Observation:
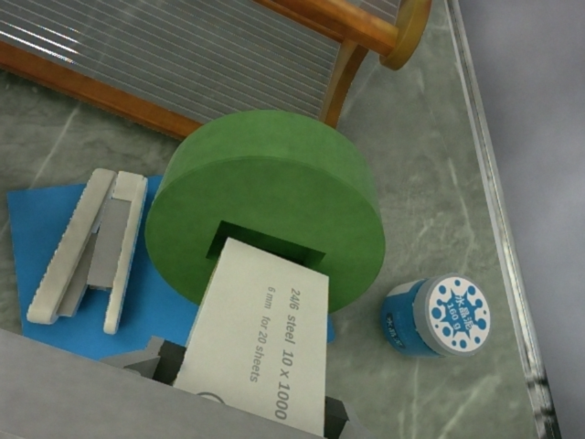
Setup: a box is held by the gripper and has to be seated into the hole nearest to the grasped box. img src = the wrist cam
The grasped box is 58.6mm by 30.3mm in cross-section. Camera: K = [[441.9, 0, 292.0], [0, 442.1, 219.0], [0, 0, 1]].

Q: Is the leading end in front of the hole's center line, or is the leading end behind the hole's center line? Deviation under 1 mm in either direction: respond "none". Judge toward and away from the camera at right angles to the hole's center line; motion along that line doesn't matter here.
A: Behind
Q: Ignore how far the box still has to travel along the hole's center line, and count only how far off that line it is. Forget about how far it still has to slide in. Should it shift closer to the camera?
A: Yes
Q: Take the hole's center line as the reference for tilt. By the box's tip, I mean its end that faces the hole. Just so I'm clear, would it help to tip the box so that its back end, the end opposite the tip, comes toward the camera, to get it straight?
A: No
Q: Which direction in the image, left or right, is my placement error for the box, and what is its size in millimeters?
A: Right, 3.4 mm
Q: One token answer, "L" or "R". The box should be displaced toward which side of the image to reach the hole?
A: L
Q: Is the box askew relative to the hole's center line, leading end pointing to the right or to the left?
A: Right
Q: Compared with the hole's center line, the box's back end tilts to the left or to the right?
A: Left
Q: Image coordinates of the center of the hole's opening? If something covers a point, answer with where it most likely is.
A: [265, 255]
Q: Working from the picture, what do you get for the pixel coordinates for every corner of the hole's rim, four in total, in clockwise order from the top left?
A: [221, 219], [326, 253], [303, 286], [205, 258]
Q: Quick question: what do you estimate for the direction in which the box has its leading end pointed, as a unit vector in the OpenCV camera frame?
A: [0.09, -0.54, 0.83]
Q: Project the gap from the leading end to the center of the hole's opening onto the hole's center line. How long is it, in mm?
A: 8.0 mm
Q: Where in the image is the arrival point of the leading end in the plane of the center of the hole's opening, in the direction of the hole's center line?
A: [270, 265]
